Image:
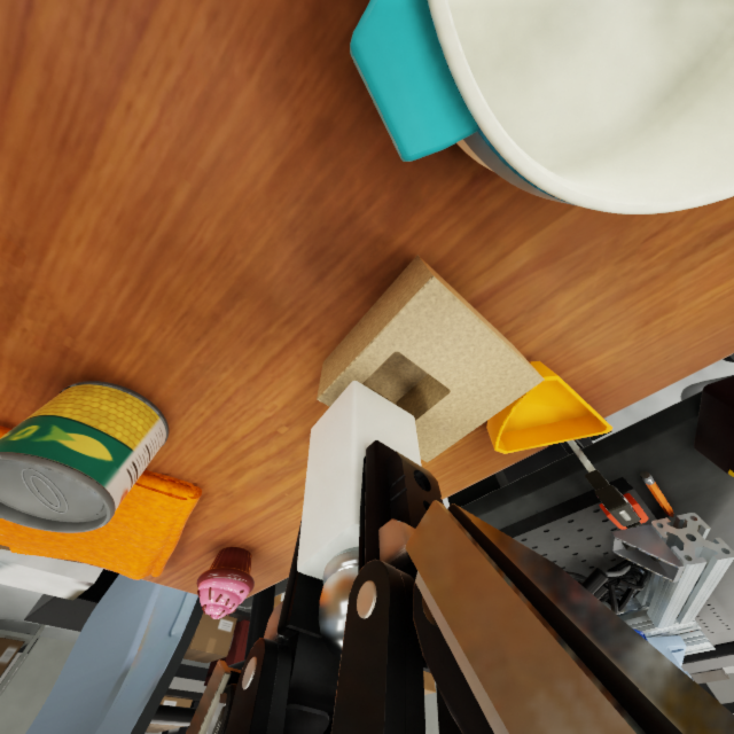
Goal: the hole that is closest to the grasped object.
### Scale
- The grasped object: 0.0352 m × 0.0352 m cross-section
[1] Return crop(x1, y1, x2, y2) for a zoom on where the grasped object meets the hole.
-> crop(220, 250, 540, 570)
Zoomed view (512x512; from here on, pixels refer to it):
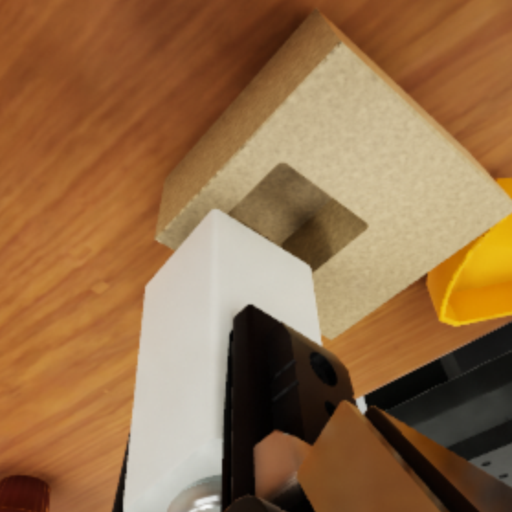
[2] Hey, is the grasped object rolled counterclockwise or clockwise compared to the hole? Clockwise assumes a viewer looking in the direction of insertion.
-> counterclockwise
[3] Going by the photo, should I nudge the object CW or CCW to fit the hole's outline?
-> Nudge it 2° CW.
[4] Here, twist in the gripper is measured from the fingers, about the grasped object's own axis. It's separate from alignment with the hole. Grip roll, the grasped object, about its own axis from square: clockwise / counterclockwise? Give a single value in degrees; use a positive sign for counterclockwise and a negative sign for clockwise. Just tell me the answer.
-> 1
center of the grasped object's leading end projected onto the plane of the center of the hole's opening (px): [226, 248]
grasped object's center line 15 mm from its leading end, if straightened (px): [228, 316]
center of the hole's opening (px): [284, 233]
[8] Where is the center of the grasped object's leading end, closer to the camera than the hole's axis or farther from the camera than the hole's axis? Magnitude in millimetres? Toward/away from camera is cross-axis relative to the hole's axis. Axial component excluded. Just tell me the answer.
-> 3.6 mm farther
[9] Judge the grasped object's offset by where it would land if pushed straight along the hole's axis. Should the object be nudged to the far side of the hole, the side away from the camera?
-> No
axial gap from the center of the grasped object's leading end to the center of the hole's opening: 12.1 mm
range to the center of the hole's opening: 14.4 cm
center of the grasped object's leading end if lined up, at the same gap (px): [289, 260]
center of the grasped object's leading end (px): [227, 276]
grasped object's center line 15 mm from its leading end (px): [228, 313]
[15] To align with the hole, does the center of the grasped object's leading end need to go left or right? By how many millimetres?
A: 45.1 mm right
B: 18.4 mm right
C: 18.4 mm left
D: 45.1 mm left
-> B
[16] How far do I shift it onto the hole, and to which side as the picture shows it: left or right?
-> 18.4 mm to the right
